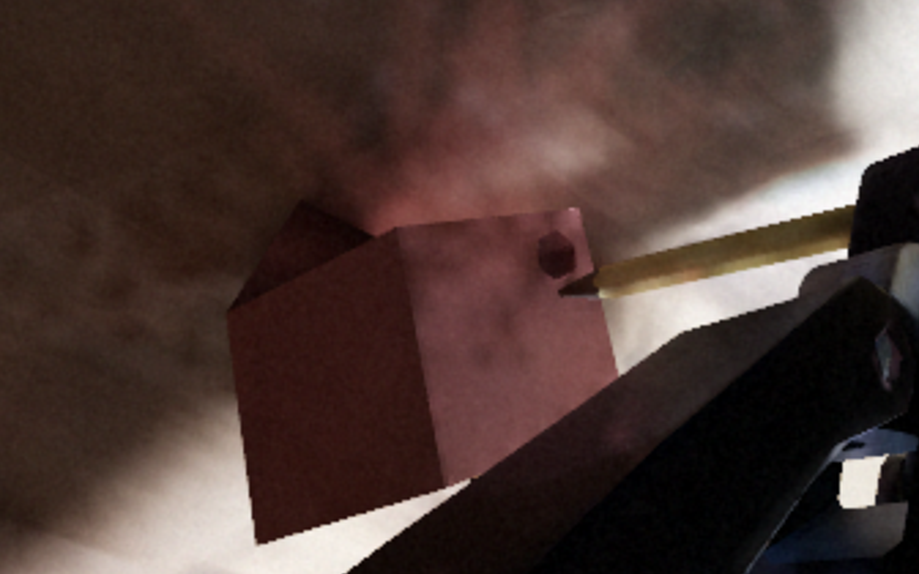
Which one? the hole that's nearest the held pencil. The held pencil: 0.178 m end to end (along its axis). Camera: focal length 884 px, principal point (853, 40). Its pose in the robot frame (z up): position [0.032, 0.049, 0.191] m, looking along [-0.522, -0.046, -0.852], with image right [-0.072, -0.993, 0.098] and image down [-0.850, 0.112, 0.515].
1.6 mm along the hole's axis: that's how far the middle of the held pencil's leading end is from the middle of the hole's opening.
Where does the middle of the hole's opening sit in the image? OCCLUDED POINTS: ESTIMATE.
(557, 255)

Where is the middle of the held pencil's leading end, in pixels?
(560, 292)

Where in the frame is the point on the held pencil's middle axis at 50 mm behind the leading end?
(723, 255)

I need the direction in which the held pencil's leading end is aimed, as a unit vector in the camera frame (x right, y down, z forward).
[-0.81, 0.29, 0.51]

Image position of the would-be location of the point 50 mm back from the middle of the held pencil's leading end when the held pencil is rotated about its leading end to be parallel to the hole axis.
(731, 222)

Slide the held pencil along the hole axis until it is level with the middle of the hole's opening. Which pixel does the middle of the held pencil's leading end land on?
(555, 294)

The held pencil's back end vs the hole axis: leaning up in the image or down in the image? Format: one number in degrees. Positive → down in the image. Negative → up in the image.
5.8

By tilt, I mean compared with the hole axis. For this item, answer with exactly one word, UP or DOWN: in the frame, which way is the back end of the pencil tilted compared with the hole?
DOWN

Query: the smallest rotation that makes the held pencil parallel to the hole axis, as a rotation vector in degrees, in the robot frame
[8, 5, 0]

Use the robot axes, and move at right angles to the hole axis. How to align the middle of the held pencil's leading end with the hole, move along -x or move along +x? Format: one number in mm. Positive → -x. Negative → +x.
-4.1

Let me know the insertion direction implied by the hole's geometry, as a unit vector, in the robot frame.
[-0.49, 0.84, -0.22]

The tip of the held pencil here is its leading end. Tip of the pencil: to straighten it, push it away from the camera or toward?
Toward

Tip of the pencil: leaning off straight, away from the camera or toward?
Away

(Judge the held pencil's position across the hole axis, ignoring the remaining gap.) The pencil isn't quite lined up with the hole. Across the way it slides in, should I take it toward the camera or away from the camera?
away

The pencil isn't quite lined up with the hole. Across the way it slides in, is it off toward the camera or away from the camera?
toward

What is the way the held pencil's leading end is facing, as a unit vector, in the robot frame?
[-0.46, 0.81, -0.37]
